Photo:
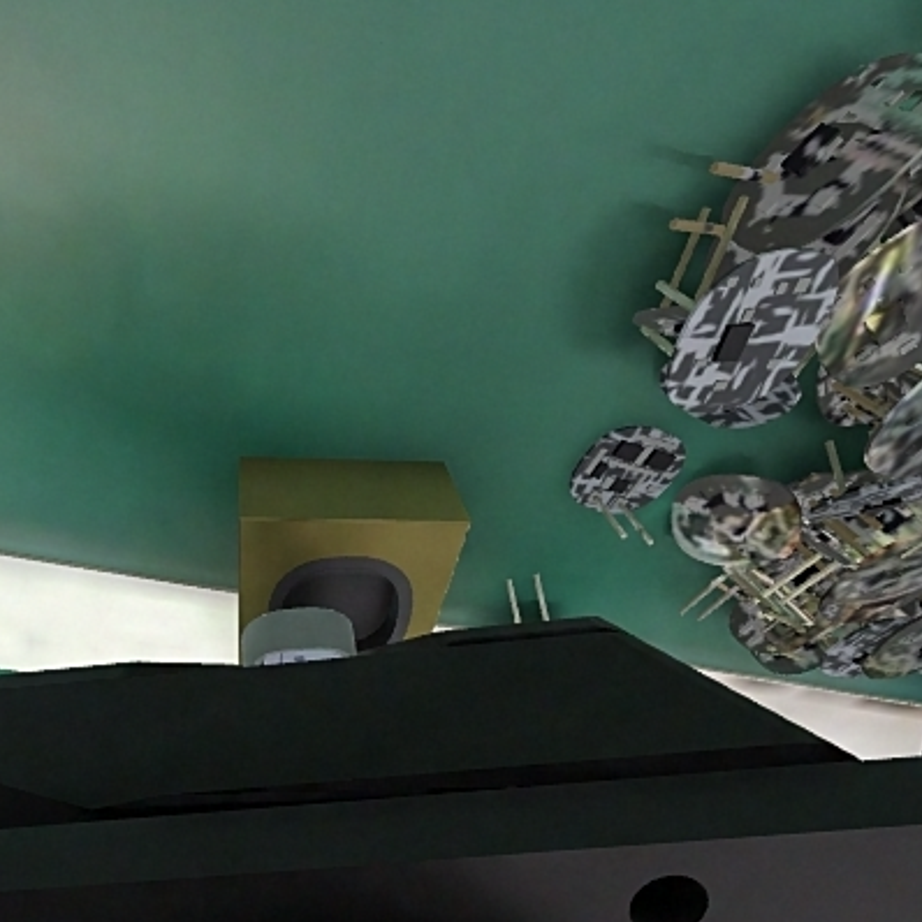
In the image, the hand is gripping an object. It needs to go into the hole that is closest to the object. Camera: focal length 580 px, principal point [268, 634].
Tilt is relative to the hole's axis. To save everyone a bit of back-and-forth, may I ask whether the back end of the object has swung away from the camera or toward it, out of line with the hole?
Away
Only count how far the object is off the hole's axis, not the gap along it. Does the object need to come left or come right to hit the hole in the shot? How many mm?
Right, 10.5 mm
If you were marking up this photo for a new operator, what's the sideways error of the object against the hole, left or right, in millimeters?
Left, 10.5 mm
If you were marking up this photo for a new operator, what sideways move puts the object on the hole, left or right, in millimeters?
Right, 10.5 mm
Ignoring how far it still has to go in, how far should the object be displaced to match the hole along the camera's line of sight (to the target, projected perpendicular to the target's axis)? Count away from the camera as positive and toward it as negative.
+5.8 mm
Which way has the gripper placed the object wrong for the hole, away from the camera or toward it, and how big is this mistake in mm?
Toward the camera, 5.8 mm.
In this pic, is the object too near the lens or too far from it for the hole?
Too near
